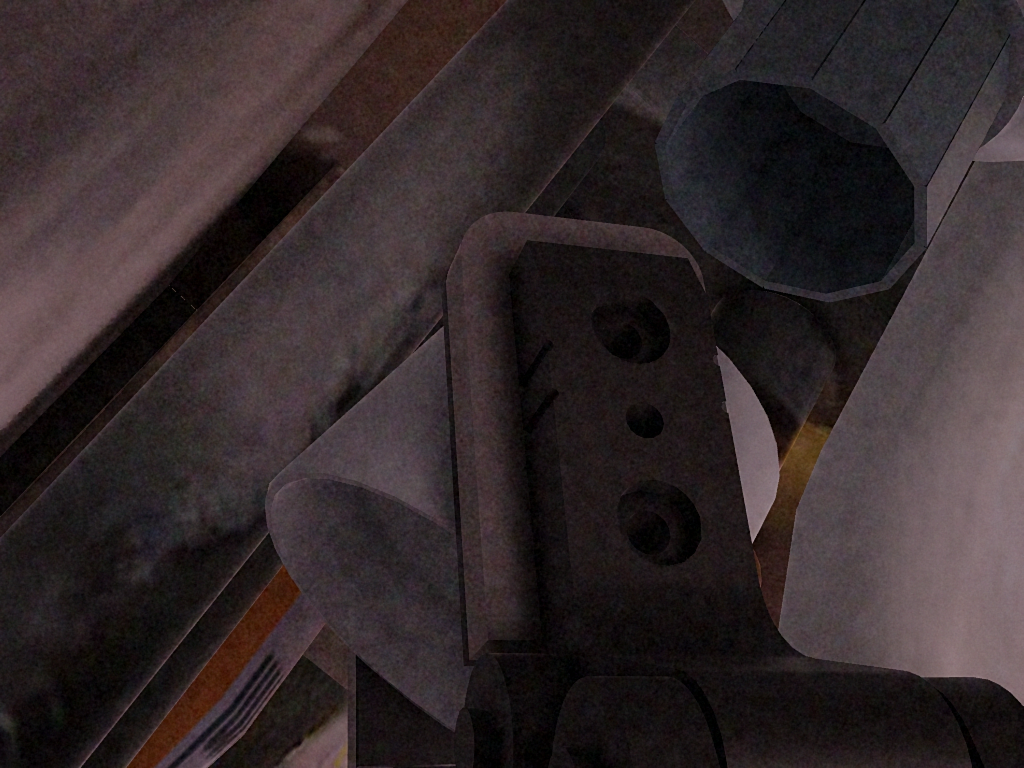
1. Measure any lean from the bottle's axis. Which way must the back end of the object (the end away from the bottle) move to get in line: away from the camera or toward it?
Away from the camera
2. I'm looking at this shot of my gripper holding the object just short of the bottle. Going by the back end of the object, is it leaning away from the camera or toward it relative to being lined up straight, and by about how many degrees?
Toward the camera, 2°
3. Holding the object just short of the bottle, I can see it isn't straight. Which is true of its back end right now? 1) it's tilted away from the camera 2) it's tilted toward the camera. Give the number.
2
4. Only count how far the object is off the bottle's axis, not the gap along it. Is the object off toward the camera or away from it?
away
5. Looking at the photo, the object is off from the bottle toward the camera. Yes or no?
No
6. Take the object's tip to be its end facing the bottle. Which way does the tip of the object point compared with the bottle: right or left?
Right
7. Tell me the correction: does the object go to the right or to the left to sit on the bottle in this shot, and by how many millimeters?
To the right, 2.7 millimeters
